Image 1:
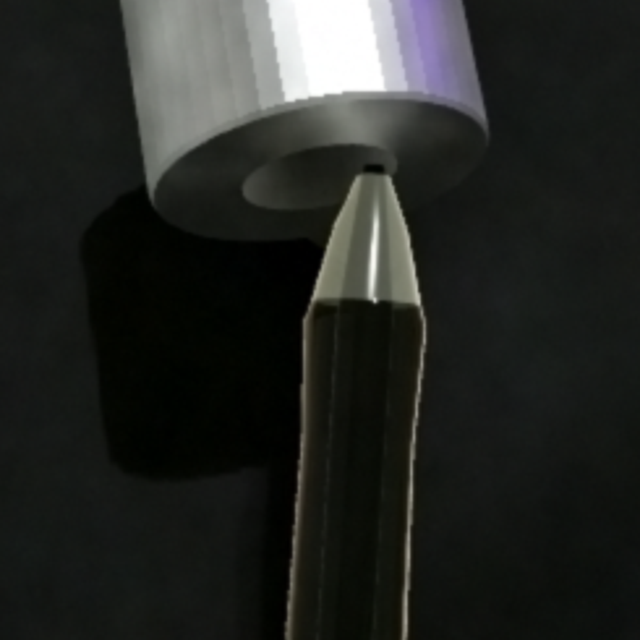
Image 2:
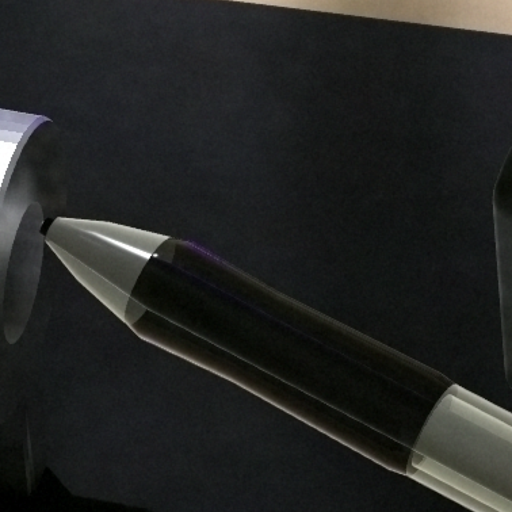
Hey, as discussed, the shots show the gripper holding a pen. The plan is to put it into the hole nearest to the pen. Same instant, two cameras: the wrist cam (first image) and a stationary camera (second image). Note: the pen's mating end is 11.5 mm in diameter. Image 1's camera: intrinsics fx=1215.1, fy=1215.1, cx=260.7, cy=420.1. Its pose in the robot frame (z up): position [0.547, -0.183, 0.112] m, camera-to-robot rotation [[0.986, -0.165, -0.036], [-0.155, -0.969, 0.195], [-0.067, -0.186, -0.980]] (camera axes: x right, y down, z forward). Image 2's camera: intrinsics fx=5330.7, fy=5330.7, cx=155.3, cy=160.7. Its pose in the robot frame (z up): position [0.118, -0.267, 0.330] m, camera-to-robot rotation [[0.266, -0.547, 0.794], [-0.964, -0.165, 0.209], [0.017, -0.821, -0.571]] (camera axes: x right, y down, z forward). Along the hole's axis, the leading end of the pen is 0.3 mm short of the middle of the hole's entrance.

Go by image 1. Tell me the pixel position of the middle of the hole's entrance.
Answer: [319, 178]
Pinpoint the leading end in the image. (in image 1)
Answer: [374, 160]
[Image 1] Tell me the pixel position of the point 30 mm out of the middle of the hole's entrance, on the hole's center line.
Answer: [373, 482]
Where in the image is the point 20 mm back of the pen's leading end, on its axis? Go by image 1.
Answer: [361, 372]
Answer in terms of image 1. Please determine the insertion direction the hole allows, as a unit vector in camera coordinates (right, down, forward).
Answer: [-0.15, -0.97, 0.19]
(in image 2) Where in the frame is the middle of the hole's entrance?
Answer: [23, 272]
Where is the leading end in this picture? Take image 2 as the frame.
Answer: [40, 224]
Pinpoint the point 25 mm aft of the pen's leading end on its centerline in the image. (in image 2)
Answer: [244, 331]
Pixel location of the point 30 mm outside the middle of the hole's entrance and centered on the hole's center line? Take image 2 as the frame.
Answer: [300, 321]
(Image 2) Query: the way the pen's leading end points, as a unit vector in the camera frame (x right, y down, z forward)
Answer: [-0.86, -0.44, 0.26]
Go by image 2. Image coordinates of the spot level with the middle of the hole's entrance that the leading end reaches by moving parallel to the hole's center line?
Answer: [38, 223]
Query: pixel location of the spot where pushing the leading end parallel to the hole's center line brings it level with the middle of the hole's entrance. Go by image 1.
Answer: [373, 158]
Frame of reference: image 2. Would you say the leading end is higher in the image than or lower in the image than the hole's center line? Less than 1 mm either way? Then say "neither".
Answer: Higher
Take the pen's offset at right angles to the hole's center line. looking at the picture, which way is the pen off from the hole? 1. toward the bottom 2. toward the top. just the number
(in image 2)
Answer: 2
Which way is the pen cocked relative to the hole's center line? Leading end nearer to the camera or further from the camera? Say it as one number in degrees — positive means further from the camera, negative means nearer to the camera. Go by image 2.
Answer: 4
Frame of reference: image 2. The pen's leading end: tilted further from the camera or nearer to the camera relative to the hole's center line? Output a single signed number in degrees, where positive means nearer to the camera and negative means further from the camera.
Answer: -4
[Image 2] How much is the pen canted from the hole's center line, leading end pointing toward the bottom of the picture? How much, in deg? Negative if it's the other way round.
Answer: -17
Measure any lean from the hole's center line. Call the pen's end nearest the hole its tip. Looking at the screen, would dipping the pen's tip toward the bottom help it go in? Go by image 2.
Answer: Yes
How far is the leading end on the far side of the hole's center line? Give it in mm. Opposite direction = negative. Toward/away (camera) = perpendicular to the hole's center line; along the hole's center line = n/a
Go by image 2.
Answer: 2.5
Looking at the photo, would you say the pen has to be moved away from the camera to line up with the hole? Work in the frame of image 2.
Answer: No
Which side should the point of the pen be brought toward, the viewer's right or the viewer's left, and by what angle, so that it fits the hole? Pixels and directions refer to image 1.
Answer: The viewer's left, 14°
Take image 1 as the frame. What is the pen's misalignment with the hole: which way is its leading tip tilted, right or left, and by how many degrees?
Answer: Right, 14 degrees
